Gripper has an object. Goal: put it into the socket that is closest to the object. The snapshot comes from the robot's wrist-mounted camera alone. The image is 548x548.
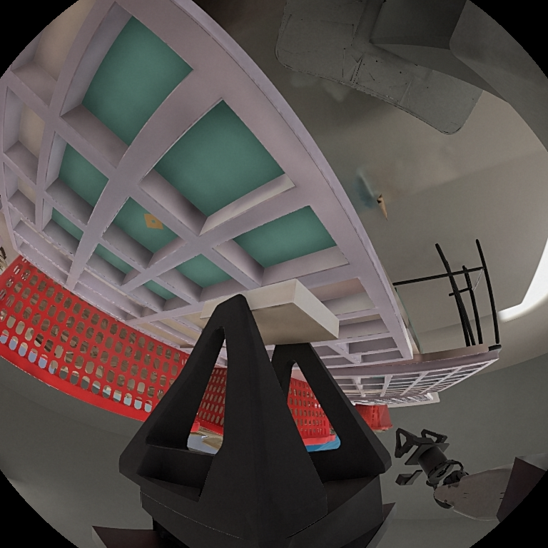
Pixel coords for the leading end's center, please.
(270, 310)
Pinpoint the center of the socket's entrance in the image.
(279, 255)
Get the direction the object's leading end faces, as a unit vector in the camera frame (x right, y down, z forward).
[0.16, -0.82, 0.55]
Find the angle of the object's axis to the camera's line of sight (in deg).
66°
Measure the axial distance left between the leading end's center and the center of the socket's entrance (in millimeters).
26.3 mm
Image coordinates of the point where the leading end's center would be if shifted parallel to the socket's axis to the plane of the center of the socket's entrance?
(277, 264)
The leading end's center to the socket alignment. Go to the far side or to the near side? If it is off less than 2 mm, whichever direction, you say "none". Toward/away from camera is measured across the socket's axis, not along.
near side
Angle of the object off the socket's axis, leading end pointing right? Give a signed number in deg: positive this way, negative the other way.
1
